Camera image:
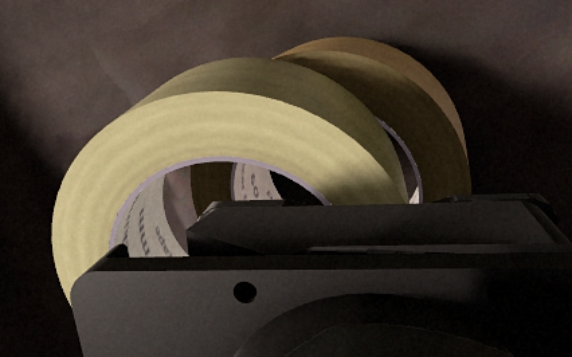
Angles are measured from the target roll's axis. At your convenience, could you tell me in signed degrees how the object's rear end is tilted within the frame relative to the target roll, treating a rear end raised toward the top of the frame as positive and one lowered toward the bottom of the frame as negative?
-3°
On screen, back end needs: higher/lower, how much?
Higher, 3°
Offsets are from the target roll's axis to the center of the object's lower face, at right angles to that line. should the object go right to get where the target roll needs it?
yes
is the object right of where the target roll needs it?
no
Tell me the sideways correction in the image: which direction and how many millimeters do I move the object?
Right, 22.9 mm
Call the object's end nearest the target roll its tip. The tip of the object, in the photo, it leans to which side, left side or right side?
left
